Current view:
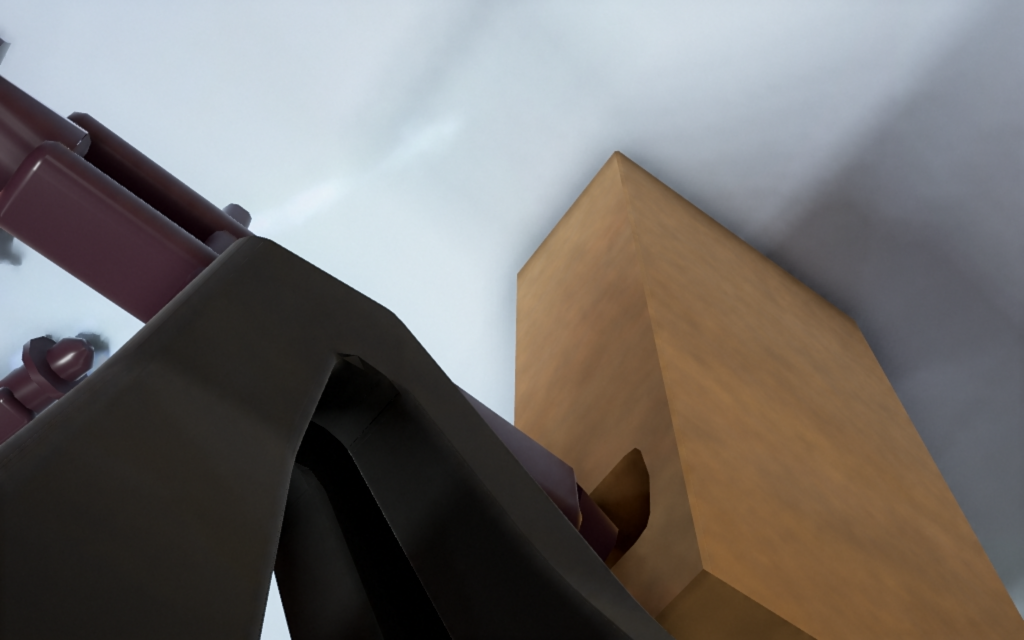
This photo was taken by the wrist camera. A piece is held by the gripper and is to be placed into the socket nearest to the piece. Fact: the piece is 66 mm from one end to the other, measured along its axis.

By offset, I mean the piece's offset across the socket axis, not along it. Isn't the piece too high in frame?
No
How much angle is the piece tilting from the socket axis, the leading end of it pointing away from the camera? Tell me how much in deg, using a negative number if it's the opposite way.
5
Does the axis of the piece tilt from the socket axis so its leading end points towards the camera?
no
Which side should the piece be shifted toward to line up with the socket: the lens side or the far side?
the far side
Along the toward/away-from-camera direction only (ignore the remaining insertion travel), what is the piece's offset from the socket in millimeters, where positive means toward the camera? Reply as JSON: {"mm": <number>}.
{"mm": 1.6}
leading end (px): [595, 550]
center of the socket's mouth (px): [610, 517]
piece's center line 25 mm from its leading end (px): [354, 383]
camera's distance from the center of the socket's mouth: 10.3 cm
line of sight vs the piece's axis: 62°
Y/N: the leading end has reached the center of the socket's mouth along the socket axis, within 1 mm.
yes
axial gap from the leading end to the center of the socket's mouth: 0.4 mm
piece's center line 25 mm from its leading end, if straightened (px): [340, 395]
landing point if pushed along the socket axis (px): [598, 552]
